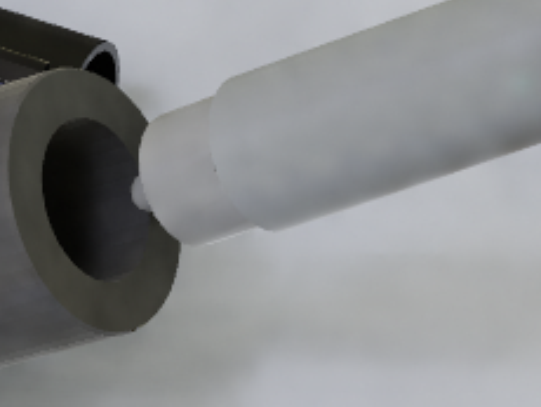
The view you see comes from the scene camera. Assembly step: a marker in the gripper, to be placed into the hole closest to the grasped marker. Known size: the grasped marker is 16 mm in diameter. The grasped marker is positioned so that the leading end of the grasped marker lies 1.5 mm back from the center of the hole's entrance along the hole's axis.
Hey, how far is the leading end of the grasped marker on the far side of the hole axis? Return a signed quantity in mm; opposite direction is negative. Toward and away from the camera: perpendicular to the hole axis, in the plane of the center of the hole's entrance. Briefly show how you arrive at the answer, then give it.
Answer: Leading end at [135, 196], hole at [96, 199]
Gap along the axis ≈ 1.5 mm
Pushed straight in, it lands at [124, 199]
Its miss has a component of 26.6 px away from the camera
Scale that way ≈ 6.05 px/mm
Offset = 26.6 / 6.05 = 4.4 mm
Final answer: 4.4

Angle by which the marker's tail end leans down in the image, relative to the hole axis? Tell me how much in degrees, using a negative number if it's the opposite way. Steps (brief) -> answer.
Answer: Leading end at [135, 196]
30 mm back along its center line: [370, 116]
If it were straight, that would be at [375, 127]
The difference has a component of 12.6 px up in the image
At about 10.39 px/mm, that's 12.6 / 10.39 = 1.2 mm
Its tail end leans asin(1.2 / 30) = 2° that way, so its leading end points down in the image
Final answer: -2
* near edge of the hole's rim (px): [46, 213]
